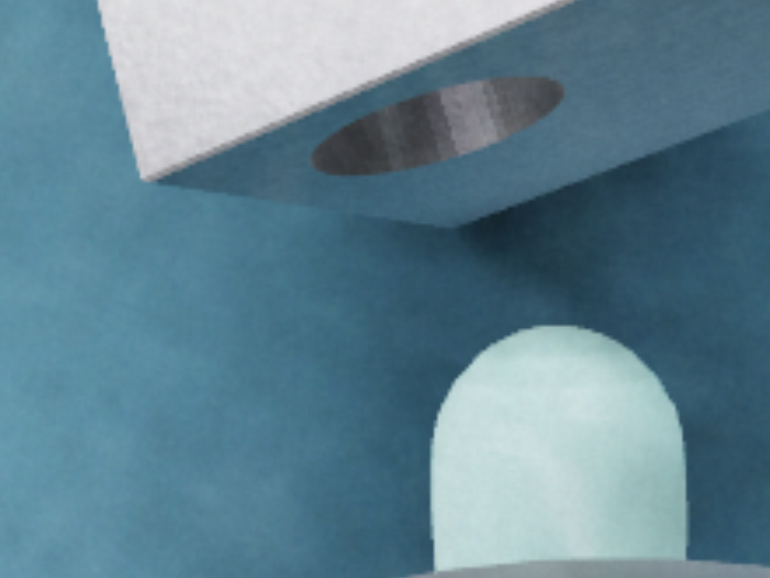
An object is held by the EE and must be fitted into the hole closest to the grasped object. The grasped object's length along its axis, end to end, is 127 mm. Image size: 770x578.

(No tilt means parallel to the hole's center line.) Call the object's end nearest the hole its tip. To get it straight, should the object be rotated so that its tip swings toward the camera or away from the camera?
Away from the camera

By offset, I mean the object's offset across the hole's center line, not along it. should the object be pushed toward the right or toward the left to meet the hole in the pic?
toward the left

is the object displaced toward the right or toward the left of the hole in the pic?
toward the right

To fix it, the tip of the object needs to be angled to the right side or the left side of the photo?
It needs to be angled to the left side.
